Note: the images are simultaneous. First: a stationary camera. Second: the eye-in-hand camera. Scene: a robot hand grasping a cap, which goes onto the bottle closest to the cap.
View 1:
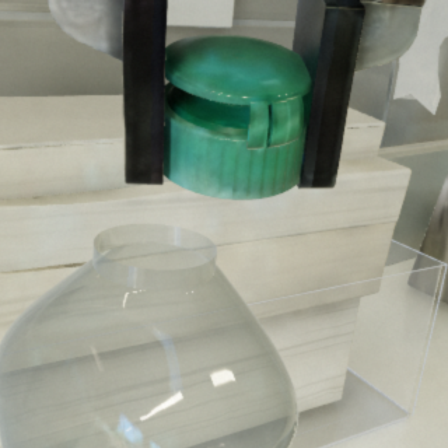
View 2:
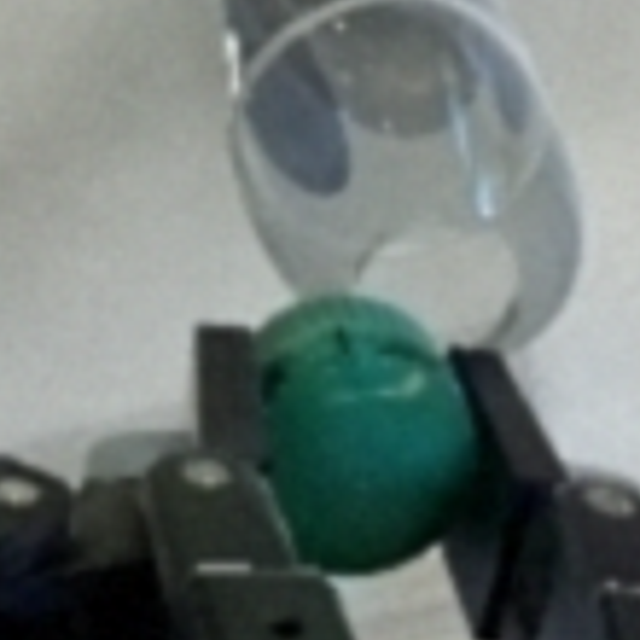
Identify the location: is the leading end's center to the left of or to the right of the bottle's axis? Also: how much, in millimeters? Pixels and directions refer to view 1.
13 mm right
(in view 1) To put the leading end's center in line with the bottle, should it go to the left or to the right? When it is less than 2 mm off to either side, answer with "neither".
left
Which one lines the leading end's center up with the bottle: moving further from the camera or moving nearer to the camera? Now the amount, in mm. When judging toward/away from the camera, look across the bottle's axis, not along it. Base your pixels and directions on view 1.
9 mm nearer
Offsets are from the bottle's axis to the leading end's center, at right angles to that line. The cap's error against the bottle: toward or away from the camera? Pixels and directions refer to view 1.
Away
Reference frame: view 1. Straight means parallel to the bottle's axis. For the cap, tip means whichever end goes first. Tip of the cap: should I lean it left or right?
Left.
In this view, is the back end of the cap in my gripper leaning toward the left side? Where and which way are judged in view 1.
Yes
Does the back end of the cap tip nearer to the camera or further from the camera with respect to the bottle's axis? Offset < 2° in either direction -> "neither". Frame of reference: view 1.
nearer
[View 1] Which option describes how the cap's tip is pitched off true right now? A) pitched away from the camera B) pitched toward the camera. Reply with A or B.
A
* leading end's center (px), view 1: (230, 160)
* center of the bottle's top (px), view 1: (155, 265)
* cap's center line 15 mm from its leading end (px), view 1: (236, 91)
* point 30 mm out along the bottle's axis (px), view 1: (165, 114)
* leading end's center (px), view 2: (336, 401)
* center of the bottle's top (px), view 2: (433, 284)
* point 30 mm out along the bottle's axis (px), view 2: (461, 412)
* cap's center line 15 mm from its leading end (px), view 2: (354, 452)
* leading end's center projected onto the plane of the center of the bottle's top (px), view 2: (329, 317)
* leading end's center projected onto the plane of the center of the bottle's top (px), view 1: (221, 253)
